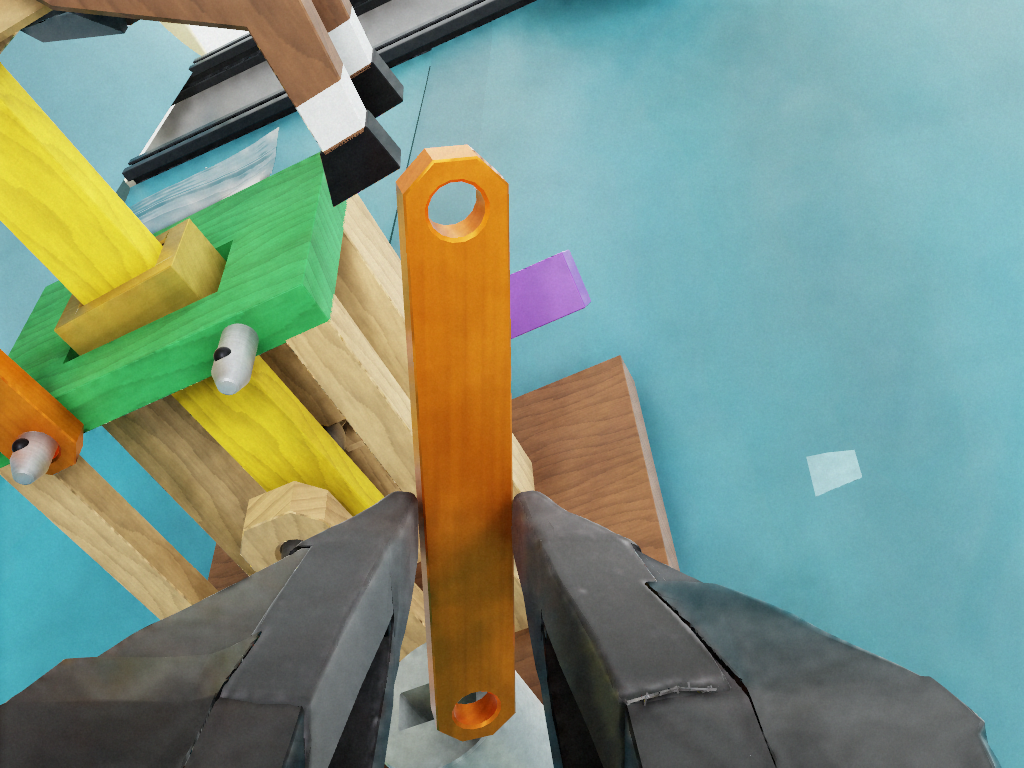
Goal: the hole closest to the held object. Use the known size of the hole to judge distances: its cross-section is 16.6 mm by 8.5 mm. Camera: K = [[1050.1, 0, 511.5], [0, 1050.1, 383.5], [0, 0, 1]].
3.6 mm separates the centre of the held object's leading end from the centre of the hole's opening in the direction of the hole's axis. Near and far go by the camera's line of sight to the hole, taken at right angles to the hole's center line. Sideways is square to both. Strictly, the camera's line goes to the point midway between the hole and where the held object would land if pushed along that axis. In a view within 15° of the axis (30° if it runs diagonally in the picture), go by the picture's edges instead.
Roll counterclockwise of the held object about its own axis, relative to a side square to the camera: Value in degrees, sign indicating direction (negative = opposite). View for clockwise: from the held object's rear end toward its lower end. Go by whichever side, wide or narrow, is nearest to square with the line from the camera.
12
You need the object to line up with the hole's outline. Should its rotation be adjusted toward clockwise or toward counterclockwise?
It should be adjusted toward clockwise.
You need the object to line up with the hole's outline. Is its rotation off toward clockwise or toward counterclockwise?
It's off toward counterclockwise.
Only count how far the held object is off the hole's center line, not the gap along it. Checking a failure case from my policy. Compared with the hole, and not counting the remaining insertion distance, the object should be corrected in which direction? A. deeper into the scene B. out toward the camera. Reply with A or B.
A
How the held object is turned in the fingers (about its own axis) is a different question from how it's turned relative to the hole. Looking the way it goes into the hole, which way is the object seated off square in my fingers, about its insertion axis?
Counterclockwise
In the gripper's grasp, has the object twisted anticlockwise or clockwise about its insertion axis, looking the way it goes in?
Anticlockwise
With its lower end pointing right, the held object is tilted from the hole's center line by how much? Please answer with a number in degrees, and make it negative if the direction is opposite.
-26
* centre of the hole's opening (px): (437, 699)
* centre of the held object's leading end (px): (473, 726)
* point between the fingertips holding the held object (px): (466, 491)
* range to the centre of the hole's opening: 20.9 cm
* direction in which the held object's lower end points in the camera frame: [0.01, 0.87, 0.49]
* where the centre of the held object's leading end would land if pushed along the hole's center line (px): (482, 737)
